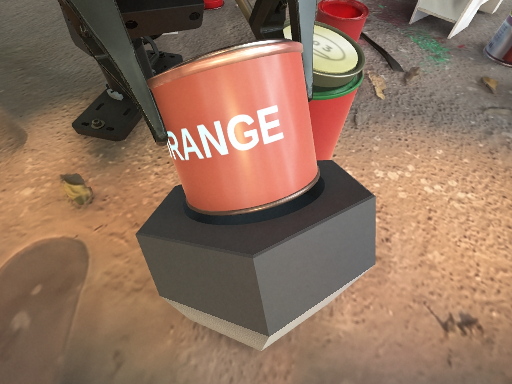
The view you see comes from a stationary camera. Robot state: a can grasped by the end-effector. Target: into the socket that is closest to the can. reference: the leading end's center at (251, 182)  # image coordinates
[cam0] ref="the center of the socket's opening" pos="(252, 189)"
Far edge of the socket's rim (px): (248, 170)
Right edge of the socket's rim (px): (321, 176)
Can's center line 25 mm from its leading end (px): (242, 142)
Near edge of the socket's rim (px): (258, 222)
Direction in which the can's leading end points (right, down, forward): [0.22, 0.90, 0.38]
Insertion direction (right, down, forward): [0.17, 0.92, 0.36]
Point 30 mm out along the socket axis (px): (243, 140)
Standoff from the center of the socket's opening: 4.3 mm
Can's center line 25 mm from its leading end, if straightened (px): (244, 141)
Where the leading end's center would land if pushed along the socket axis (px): (253, 189)

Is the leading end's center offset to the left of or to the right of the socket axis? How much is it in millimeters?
Right, 0.5 mm

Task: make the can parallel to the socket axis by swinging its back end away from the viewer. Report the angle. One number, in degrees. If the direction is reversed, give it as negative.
1

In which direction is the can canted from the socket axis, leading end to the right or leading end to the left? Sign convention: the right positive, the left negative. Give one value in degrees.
3
